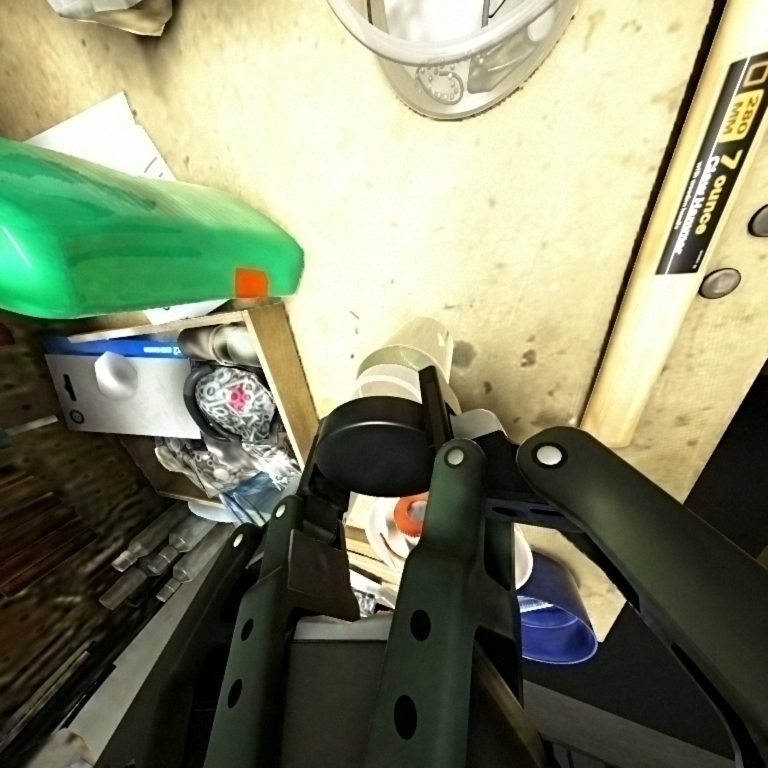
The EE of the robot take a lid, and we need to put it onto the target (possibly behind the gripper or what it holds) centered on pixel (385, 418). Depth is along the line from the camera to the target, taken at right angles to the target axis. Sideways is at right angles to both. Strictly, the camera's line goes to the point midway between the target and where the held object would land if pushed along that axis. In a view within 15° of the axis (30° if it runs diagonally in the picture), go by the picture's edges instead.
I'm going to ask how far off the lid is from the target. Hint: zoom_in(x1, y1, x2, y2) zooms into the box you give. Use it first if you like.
zoom_in(270, 330, 480, 540)
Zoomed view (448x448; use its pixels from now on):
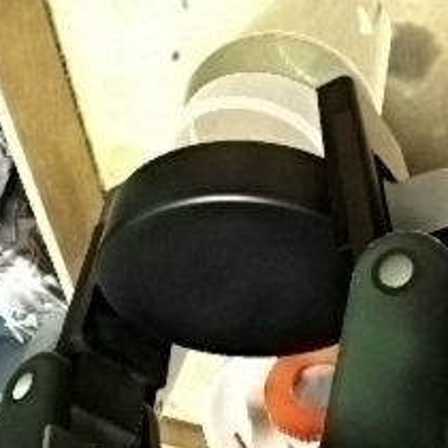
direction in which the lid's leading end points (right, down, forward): [0.06, -0.66, 0.75]
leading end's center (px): (245, 237)
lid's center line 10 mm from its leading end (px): (242, 286)
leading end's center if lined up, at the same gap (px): (232, 217)
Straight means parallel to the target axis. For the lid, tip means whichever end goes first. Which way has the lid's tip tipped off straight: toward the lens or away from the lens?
Toward the lens, by 9°.
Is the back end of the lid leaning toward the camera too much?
No
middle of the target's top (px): (246, 189)
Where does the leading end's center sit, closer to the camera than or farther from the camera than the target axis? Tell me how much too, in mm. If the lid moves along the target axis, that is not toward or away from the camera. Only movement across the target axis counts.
2.7 mm farther
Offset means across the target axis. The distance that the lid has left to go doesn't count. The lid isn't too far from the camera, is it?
Yes, it is.
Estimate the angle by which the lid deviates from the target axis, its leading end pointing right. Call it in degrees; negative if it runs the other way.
-17
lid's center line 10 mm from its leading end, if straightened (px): (228, 274)
